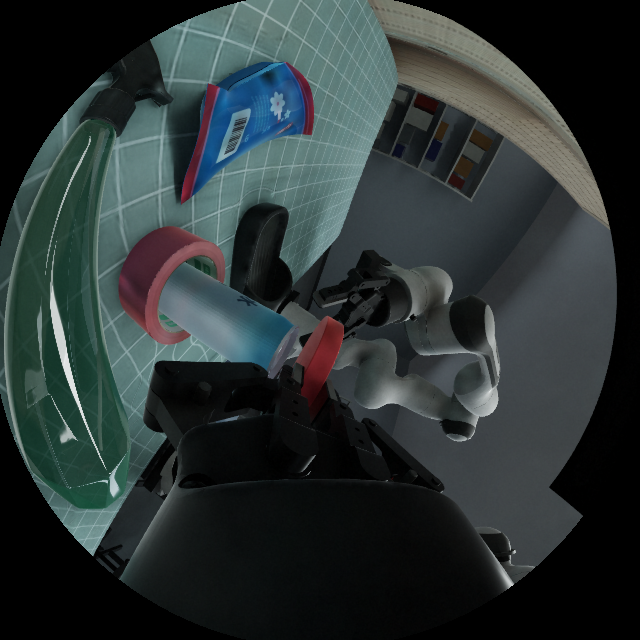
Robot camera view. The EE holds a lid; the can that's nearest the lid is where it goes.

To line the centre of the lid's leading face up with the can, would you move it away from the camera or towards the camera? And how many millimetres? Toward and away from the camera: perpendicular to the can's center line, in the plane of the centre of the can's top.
Can't tell exactly from this view: probably between 31.0 mm towards and 9.0 mm towards. A closer look or another angle would help.
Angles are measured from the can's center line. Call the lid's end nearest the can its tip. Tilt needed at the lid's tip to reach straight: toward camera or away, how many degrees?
Away, 10°
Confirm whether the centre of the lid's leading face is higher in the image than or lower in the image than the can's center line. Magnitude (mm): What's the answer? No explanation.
Lower, 1.0 mm
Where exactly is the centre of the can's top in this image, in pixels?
[283, 354]
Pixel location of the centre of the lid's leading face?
[299, 364]
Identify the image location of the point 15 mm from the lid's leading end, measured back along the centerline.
[314, 372]
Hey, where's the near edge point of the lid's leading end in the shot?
[306, 368]
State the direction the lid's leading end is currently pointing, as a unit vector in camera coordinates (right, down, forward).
[-0.87, -0.49, -0.10]
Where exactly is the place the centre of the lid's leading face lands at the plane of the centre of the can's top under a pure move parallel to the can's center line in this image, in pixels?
[286, 357]
